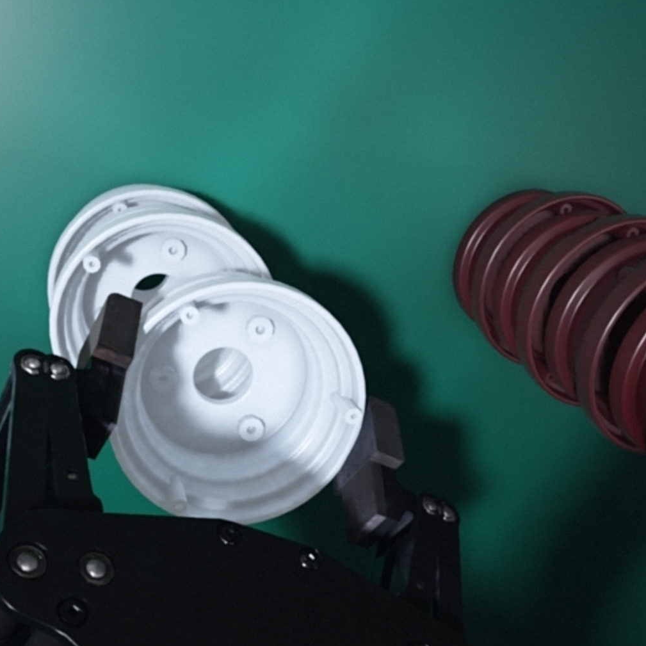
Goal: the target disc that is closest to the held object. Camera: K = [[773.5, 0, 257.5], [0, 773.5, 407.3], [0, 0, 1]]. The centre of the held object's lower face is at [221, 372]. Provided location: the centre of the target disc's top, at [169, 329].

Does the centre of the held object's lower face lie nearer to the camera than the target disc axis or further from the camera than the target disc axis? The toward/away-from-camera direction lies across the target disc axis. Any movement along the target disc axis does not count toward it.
further

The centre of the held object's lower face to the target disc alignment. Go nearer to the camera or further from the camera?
nearer

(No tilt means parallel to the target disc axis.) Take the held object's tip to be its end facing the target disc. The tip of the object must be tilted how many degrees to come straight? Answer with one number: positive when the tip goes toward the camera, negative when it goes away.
+5°

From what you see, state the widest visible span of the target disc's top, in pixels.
232

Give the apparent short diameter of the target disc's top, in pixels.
216

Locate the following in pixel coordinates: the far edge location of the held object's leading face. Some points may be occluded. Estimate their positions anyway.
[255, 455]

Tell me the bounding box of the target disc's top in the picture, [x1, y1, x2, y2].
[49, 212, 280, 432]

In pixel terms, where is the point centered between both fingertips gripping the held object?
[244, 385]

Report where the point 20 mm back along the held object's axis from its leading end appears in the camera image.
[234, 399]

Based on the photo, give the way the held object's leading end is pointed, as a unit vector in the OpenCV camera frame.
[-0.20, -0.37, 0.91]

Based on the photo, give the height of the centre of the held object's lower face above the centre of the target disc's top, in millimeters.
7.3

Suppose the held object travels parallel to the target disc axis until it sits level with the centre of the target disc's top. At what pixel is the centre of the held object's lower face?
[216, 361]
